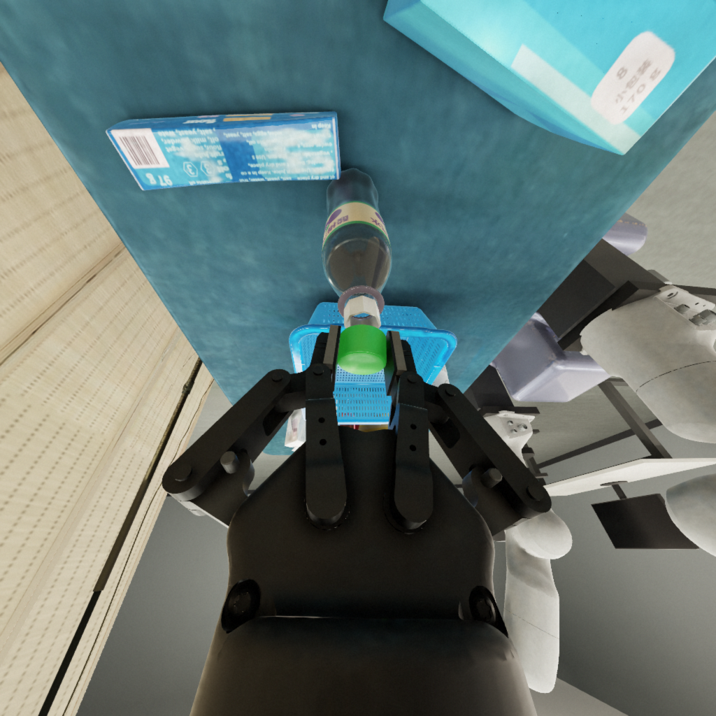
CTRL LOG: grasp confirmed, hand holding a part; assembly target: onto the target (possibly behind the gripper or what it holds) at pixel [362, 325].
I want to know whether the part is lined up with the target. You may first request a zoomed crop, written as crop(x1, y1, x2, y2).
crop(310, 280, 410, 380)
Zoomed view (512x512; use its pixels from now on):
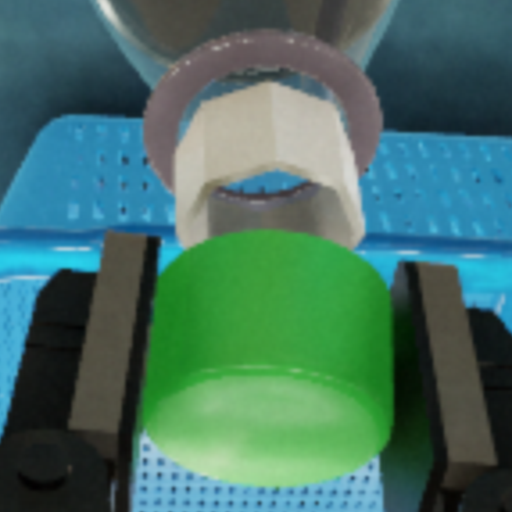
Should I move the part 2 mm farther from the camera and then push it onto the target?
Not yet. That move goes the wrong way. Swing the part's tail end 6° right and 6° closer to the camera, pivoting on its leading end. Shift the part 2 mm closer to the camera. Then guide it straight on.
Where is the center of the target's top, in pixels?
[270, 233]
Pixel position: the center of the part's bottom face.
[272, 306]
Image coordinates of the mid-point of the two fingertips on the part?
[271, 336]
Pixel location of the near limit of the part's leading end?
[264, 230]
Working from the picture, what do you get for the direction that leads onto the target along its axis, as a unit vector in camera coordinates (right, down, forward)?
[-0.05, -0.79, 0.61]
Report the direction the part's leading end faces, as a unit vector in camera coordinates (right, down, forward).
[0.05, -0.85, 0.52]
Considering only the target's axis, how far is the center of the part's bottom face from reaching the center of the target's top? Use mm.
11 mm
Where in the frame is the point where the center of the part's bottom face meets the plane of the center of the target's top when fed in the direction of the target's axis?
[267, 243]
